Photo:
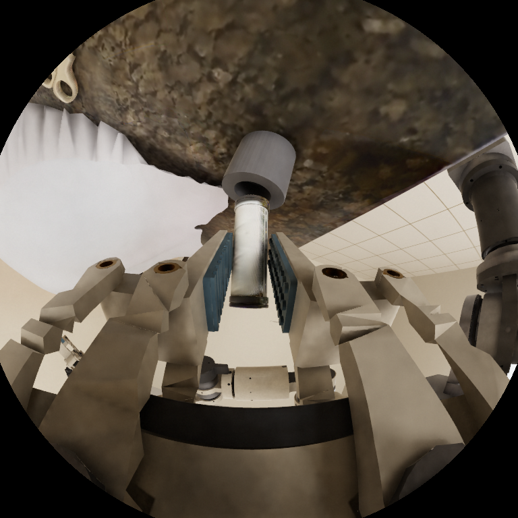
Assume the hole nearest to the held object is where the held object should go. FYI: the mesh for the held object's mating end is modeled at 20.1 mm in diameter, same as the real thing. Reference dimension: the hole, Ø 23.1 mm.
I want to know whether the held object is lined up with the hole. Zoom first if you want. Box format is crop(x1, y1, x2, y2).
crop(110, 150, 340, 380)
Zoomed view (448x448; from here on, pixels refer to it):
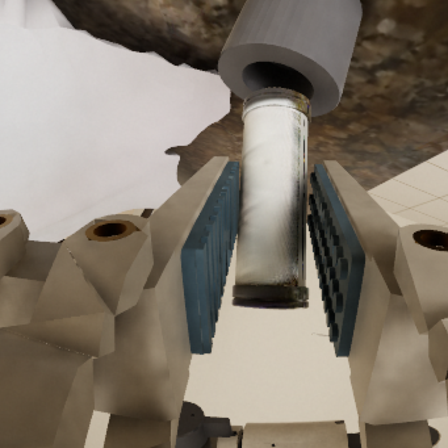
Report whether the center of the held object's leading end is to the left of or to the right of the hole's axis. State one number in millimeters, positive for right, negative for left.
+2.0
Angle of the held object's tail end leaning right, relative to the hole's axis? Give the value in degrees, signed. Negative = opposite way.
+14
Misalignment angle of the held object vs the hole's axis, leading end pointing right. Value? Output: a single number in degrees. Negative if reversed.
-14
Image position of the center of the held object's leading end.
[277, 104]
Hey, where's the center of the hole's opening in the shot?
[277, 84]
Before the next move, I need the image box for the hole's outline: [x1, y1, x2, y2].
[241, 61, 314, 104]
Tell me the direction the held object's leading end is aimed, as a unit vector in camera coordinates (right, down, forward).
[0.02, -0.97, 0.23]
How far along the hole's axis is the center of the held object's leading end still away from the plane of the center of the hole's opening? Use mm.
7.1 mm
